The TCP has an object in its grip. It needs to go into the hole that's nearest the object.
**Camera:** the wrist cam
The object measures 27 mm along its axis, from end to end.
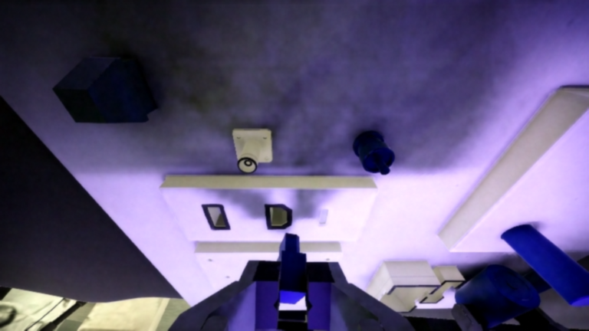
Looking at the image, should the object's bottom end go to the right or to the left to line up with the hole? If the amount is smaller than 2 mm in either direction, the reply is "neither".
Left

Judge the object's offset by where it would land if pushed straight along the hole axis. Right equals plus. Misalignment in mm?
7 mm

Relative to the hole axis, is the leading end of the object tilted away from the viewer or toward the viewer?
Toward

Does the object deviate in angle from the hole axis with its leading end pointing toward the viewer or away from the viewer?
Toward

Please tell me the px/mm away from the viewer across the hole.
1.1

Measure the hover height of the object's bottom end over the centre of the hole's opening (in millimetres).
12

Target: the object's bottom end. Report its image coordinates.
(289, 240)

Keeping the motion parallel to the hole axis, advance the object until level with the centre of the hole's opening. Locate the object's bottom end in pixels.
(289, 222)

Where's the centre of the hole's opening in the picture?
(278, 217)

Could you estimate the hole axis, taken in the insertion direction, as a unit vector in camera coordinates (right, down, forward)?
[-0.02, -0.59, 0.80]

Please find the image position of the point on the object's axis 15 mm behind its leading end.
(288, 269)

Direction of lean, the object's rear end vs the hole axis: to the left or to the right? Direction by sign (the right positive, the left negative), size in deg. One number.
-0.9

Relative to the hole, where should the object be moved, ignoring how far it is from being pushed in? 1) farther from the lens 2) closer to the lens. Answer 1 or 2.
2

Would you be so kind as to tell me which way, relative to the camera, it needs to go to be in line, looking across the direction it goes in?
Toward the camera

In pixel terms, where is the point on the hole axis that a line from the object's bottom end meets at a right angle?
(277, 236)
